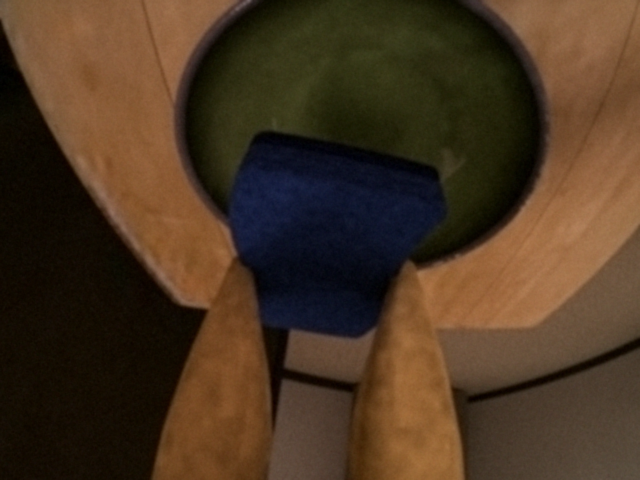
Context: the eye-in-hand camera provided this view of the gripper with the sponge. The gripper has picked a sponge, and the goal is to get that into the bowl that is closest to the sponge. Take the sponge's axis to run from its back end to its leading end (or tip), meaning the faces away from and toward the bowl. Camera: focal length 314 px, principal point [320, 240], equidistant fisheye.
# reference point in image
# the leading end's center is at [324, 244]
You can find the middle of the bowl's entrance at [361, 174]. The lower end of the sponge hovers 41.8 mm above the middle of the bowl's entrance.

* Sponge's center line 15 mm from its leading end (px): [321, 272]
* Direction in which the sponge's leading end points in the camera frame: [0.11, -0.78, 0.61]
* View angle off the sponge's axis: 53°
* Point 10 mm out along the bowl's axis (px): [361, 187]
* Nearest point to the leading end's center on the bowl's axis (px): [359, 236]
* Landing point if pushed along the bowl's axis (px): [331, 183]
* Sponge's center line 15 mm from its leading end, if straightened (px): [320, 272]
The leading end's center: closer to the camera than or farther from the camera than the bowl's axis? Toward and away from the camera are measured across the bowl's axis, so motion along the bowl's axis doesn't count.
Farther
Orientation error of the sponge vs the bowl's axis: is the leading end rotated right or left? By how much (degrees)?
0°
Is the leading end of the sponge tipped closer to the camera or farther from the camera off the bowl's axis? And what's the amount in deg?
1° farther
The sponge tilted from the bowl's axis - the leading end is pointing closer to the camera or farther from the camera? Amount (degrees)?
1° farther
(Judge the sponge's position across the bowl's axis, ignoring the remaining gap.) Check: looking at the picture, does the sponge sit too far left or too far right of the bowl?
Too far left
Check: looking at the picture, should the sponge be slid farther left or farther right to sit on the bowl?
Farther right
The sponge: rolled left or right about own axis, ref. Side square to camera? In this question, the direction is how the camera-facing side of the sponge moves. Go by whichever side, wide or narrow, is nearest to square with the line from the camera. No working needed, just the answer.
Right
